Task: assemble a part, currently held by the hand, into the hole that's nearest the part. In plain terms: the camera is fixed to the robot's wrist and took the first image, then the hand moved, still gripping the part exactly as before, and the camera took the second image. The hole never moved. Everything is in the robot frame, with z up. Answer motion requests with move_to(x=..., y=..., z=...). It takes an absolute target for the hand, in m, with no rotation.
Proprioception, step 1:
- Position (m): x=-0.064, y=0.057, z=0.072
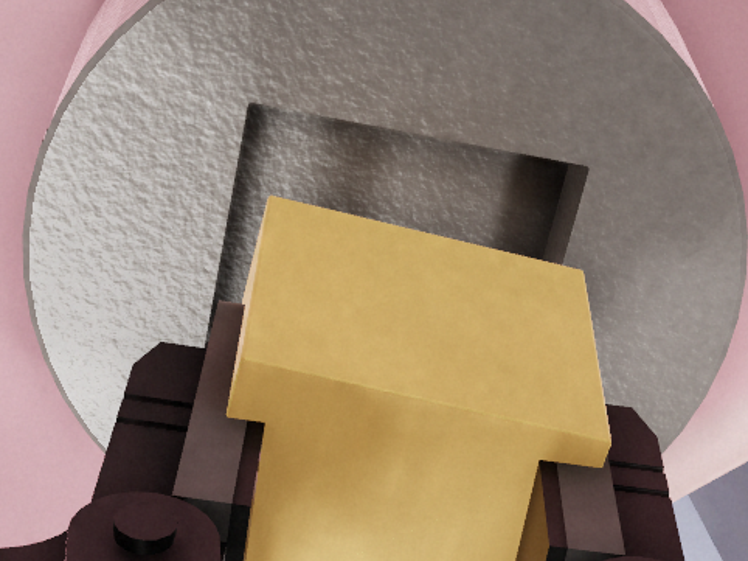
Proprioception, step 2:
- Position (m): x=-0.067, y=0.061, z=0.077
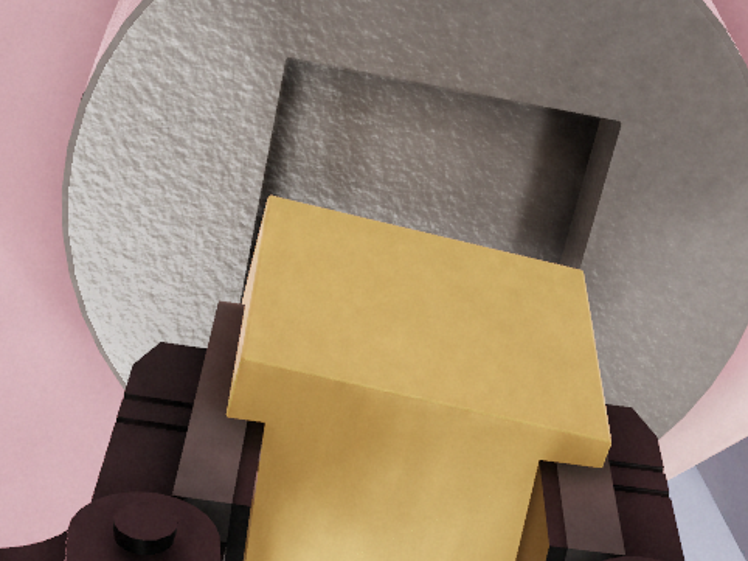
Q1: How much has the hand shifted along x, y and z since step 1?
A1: x=-0.003, y=0.004, z=0.005
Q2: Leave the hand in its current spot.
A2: move_to(x=-0.067, y=0.061, z=0.077)
